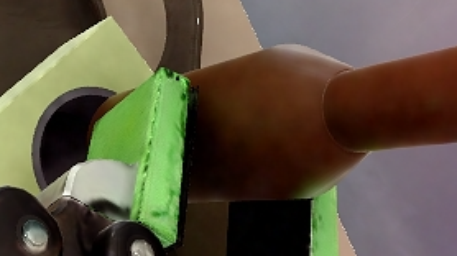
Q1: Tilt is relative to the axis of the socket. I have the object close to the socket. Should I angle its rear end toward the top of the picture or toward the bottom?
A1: Top

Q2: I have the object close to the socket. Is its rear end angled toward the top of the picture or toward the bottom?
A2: Bottom

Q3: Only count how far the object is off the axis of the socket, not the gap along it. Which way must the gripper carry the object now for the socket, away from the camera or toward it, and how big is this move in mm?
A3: Toward the camera, 11 mm.

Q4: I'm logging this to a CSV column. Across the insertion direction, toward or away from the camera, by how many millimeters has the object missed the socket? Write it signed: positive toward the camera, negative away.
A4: -11

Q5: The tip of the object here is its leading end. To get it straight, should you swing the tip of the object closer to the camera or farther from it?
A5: closer

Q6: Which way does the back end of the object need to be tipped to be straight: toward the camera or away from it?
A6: The back end needs to be tipped away from the camera.
